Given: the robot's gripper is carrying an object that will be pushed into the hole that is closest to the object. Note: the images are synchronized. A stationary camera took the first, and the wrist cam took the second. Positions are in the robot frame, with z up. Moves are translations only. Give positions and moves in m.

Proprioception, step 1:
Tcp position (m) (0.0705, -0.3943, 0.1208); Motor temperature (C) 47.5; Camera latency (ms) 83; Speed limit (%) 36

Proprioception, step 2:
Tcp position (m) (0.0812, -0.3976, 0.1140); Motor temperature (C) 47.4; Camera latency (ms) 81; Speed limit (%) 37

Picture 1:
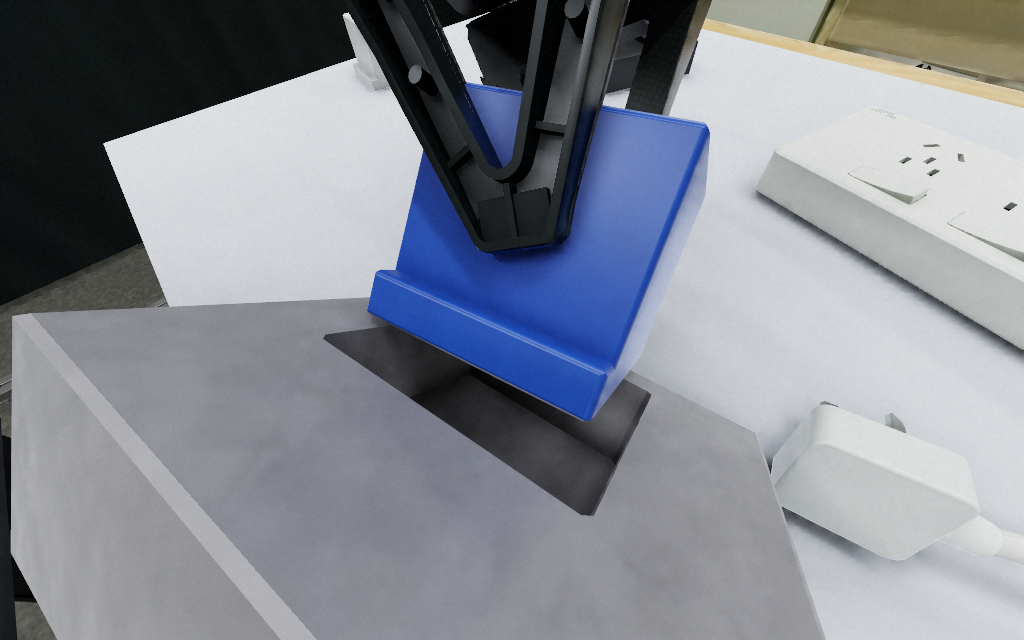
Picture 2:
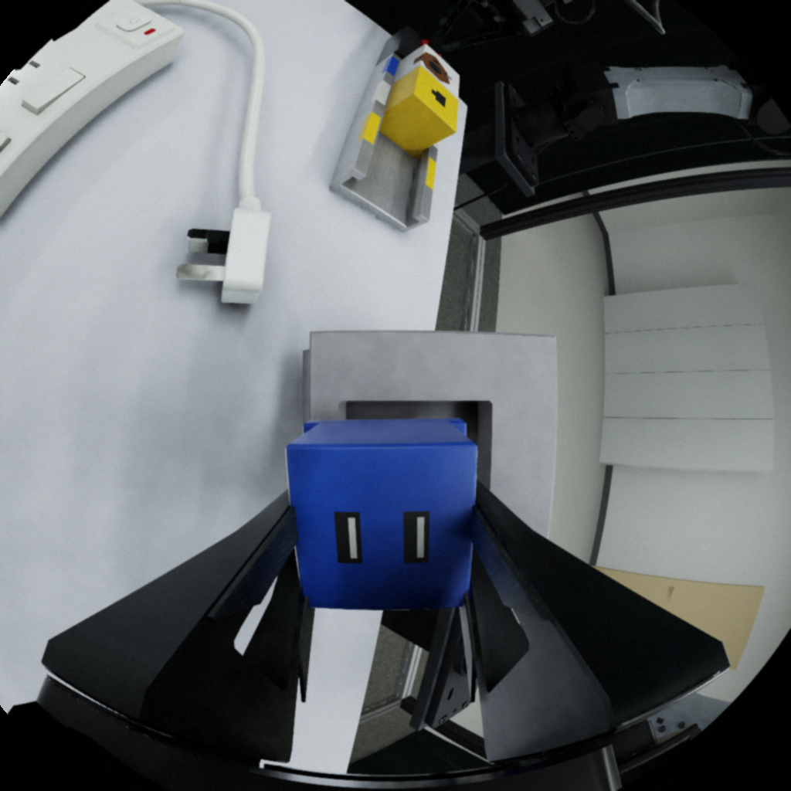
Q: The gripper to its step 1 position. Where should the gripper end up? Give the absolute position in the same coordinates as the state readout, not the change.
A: (0.0705, -0.3943, 0.1208)
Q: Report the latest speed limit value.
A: 37%
